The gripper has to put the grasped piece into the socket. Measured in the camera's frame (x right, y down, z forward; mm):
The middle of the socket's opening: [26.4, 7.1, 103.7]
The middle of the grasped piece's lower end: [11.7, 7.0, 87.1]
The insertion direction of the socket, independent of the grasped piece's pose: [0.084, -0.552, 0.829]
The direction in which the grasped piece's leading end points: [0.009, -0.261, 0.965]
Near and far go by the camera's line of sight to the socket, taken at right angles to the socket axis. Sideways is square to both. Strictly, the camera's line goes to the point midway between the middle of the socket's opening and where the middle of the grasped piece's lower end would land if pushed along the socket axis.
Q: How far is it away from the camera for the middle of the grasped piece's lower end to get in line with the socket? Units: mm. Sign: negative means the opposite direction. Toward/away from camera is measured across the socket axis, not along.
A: 11.9
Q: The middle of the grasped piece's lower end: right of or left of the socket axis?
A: Left
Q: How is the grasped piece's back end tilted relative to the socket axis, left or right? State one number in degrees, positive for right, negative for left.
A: 7.8
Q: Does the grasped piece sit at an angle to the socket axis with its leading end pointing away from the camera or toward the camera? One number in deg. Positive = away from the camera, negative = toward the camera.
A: 17.4
